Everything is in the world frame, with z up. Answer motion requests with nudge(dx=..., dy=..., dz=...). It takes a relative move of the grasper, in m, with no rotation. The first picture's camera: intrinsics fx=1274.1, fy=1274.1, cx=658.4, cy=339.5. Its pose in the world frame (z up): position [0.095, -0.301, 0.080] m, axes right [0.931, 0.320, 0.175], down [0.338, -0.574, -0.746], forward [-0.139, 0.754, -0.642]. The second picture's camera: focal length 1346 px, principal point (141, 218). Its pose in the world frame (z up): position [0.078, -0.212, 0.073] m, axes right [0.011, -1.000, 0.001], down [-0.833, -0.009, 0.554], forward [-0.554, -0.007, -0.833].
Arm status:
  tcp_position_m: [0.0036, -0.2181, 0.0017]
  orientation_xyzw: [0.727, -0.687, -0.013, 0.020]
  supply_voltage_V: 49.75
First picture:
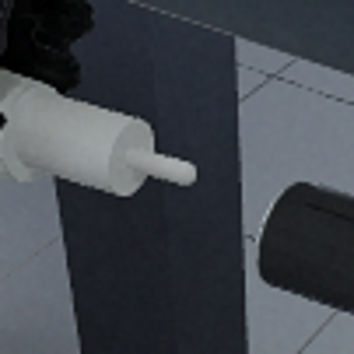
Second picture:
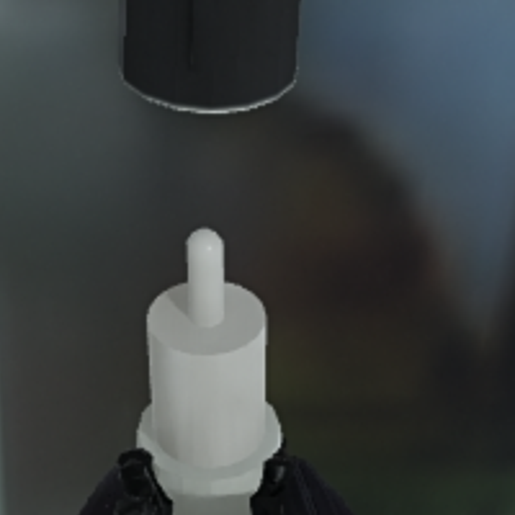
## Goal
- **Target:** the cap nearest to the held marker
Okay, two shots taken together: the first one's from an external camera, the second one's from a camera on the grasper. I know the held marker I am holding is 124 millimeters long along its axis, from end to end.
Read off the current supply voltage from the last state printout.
49.75 V
